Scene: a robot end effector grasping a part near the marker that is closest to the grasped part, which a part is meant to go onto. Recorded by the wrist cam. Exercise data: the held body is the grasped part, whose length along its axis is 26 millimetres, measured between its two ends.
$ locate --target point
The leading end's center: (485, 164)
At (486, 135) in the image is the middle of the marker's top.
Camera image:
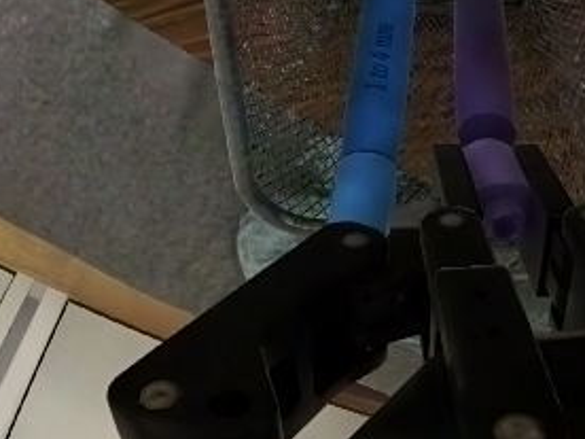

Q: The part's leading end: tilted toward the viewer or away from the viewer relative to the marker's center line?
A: Away
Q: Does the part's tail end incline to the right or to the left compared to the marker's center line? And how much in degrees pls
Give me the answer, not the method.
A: 9.3° right
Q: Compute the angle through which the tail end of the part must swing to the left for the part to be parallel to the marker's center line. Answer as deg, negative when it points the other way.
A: +9.3
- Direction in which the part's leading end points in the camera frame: [-0.03, -0.50, 0.86]
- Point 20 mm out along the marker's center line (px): (487, 189)
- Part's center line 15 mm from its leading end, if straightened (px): (485, 207)
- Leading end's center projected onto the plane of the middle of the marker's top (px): (485, 134)
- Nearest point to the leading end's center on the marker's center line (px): (487, 165)
